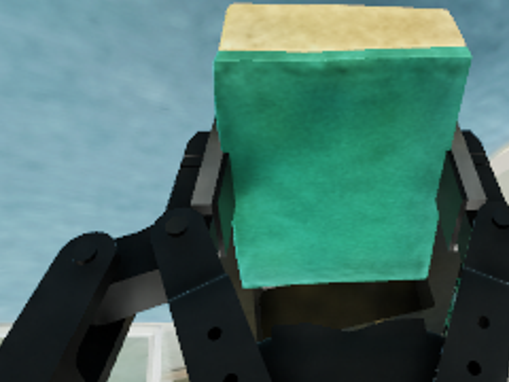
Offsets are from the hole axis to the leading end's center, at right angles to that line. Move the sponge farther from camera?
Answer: No

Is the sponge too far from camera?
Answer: Yes

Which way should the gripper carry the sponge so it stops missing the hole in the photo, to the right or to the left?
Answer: It should carry it to the right.

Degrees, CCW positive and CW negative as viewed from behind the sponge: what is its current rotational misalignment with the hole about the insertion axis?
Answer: -9°

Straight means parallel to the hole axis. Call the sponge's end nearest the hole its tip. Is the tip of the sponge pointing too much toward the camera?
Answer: Yes
